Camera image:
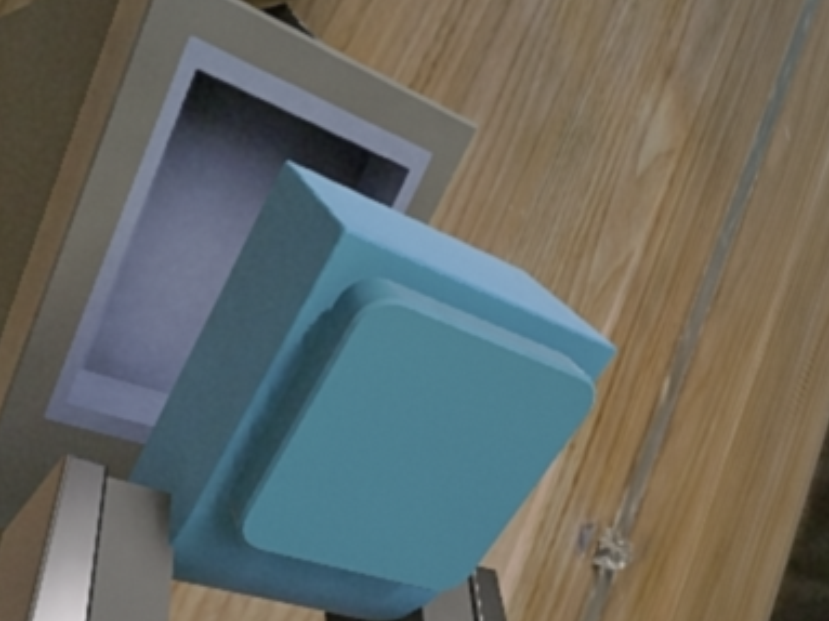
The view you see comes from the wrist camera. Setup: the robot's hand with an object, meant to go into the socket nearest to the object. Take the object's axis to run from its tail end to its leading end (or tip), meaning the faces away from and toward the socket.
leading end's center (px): (309, 401)
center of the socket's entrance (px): (237, 286)
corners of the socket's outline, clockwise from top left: (196, 68), (410, 169), (269, 457), (65, 402)
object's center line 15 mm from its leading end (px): (348, 478)
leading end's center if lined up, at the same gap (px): (300, 378)
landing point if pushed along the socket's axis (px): (244, 306)

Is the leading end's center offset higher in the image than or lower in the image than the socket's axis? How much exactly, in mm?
3.2 mm lower

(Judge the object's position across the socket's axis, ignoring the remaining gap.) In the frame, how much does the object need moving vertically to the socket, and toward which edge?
3.2 mm, toward the top edge

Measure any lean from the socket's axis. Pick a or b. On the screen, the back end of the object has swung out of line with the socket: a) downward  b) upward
a

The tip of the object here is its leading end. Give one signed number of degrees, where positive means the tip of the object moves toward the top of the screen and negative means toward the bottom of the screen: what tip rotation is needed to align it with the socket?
-4

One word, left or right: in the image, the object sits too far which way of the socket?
right

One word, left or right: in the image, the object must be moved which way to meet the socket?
left

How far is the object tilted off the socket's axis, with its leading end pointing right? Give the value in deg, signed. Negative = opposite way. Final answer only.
2
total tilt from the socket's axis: 5°
